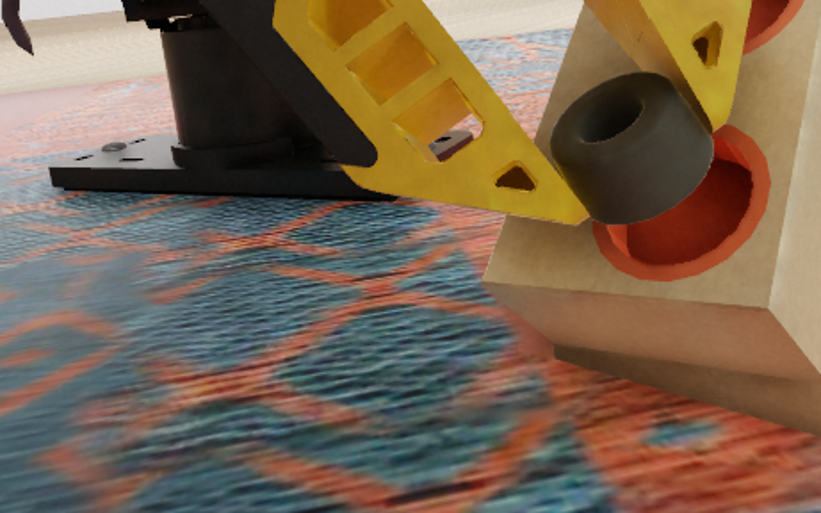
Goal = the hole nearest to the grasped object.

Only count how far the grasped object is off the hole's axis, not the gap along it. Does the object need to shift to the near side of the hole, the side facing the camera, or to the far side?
near

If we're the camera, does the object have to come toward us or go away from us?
toward us

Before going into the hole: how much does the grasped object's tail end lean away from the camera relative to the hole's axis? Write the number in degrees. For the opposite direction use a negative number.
11

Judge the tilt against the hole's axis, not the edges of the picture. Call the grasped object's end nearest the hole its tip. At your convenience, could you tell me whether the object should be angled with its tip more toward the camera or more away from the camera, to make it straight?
Away

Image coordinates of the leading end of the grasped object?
[644, 173]

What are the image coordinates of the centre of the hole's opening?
[675, 196]

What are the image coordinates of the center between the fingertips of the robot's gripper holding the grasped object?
[649, 172]

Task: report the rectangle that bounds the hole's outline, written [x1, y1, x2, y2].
[605, 133, 753, 266]

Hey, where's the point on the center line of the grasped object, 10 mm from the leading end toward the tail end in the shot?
[618, 131]

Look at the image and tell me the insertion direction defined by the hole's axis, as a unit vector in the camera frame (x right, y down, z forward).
[0.58, 0.57, 0.58]

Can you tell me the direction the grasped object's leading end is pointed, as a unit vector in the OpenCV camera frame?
[0.54, 0.72, 0.43]

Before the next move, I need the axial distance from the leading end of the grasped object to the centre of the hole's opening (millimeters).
6.7 mm

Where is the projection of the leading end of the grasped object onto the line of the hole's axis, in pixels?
[658, 176]

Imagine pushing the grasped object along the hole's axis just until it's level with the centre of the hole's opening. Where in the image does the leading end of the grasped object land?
[661, 193]

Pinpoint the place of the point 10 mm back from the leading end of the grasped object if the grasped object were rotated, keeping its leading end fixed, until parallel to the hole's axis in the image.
[618, 140]
